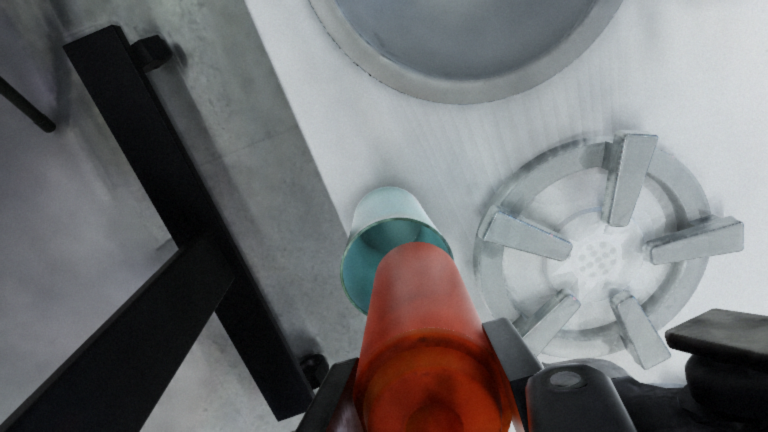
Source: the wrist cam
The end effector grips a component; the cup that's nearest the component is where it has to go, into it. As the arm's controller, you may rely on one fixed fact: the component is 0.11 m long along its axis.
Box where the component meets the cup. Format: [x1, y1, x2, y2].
[240, 62, 610, 432]
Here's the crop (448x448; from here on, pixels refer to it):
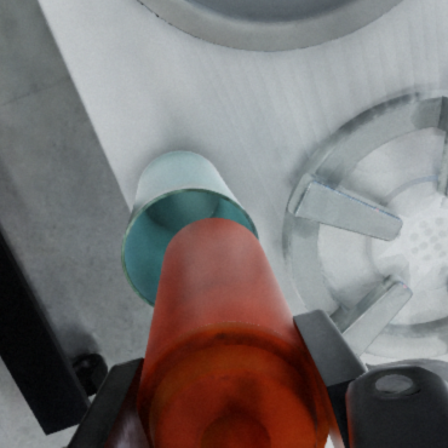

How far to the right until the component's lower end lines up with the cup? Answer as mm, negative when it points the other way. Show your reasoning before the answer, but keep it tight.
Leading end at (214, 266), cup at (191, 255)
Gap along the axis ≈ 5.1 mm
Pushed straight in, it lands at (212, 260)
Its miss has a component of 19.9 px to the right
Scale that way ≈ 2.96 px/mm
Offset = 19.9 / 2.96 = 6.7 mm
=> -6.7

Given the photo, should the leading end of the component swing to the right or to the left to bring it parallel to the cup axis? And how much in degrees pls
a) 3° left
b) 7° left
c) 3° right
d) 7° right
a

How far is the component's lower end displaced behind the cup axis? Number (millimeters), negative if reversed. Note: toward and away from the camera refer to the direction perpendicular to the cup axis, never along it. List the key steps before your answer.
Leading end at (214, 266), cup at (191, 255)
Gap along the axis ≈ 5.1 mm
Pushed straight in, it lands at (212, 260)
Its miss has a component of 9.2 px away from the viewer
Scale that way ≈ 2.68 px/mm
Offset = 9.2 / 2.68 = 3.4 mm
=> 3.4

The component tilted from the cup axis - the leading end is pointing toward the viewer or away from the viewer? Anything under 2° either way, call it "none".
Away
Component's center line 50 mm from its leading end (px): (222, 334)
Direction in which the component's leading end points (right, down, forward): [0.03, -0.18, 0.98]
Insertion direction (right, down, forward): [-0.04, -0.31, 0.95]
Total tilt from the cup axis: 9°
